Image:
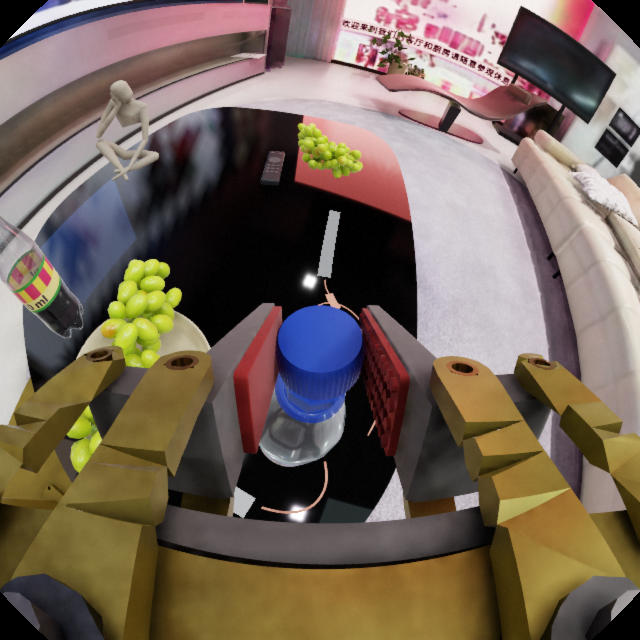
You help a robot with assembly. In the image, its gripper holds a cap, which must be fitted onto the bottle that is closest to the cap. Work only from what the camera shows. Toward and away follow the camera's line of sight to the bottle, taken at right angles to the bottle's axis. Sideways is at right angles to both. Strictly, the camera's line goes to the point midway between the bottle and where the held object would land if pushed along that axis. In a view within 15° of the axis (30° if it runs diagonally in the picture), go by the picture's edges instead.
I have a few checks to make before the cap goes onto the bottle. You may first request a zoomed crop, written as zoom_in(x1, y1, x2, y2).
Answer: zoom_in(230, 290, 360, 420)
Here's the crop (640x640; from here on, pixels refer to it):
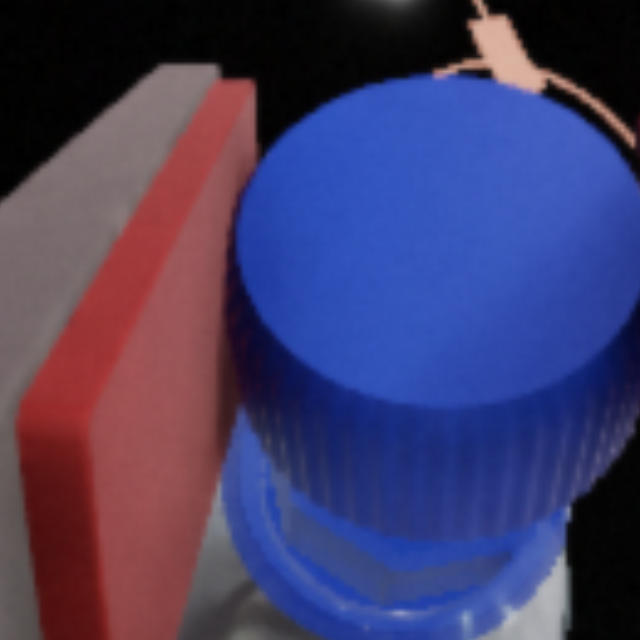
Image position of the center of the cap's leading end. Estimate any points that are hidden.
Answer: [442, 357]
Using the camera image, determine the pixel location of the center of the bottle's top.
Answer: [424, 423]
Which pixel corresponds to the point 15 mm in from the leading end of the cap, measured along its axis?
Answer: [444, 236]
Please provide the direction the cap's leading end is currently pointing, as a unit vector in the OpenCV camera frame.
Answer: [-0.01, 0.65, 0.76]
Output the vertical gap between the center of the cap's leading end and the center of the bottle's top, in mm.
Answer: 10 mm
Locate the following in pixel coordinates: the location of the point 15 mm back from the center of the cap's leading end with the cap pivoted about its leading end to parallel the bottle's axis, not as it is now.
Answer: [477, 272]
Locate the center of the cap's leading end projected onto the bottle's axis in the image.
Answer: [443, 379]
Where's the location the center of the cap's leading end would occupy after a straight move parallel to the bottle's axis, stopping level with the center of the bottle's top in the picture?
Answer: [423, 402]
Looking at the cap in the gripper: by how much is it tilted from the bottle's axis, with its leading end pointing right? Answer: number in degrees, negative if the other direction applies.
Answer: 11
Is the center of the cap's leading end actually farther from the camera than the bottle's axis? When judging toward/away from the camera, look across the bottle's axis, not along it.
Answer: Yes
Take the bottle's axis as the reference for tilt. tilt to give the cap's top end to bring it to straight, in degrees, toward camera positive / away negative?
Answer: +7°
